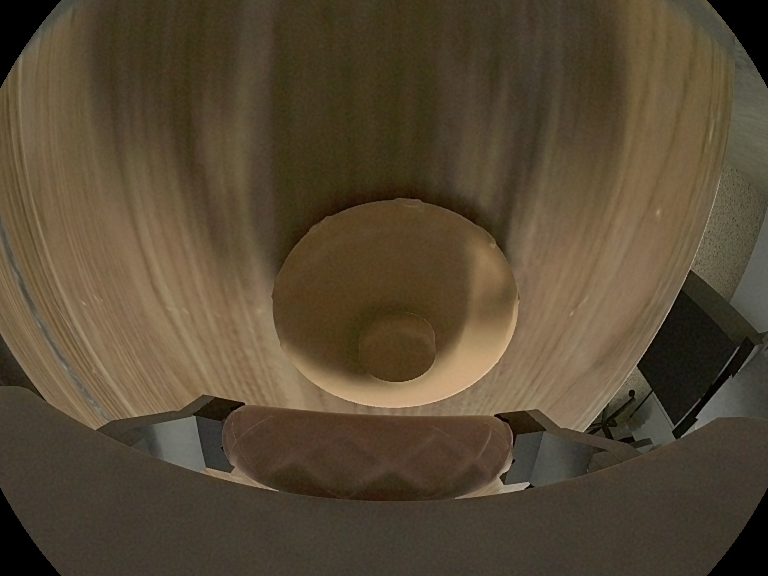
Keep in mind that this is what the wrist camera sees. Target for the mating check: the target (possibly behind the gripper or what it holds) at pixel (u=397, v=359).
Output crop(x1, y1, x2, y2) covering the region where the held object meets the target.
crop(130, 216, 490, 576)
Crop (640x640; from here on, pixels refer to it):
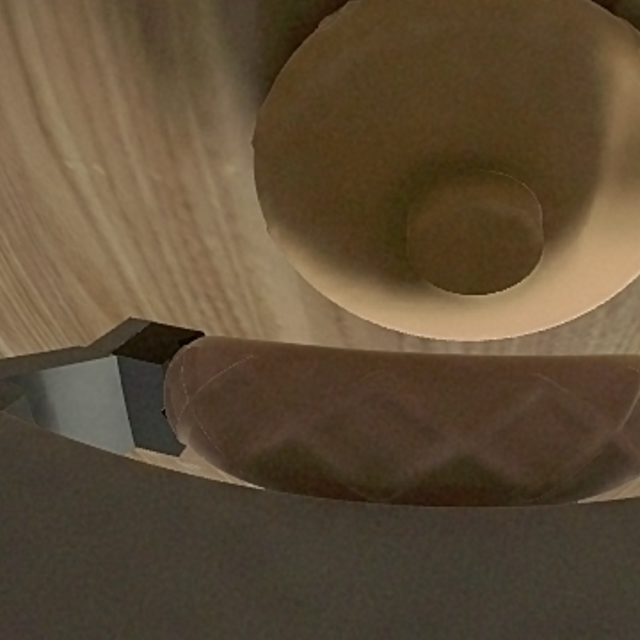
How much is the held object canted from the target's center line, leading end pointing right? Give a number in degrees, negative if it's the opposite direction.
+1
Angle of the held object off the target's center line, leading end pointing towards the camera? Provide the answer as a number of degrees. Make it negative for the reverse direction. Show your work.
If it were straight, the held object would be seen about 57° from end-on
It's seen about 89° from end-on
Its rear end leans 89 - 57 = 32° away from the camera, so its leading end points towards the camera
Answer: +32
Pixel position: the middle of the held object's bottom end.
(425, 358)
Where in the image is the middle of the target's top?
(475, 255)
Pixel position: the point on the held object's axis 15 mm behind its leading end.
(421, 451)
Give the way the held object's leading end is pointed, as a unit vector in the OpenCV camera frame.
[0.03, -0.90, 0.44]
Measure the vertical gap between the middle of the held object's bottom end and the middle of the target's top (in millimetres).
22.9
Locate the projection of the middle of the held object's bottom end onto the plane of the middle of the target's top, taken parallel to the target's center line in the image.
(430, 254)
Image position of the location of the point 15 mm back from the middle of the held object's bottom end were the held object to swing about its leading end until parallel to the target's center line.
(421, 444)
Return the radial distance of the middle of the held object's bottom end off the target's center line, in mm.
8.4
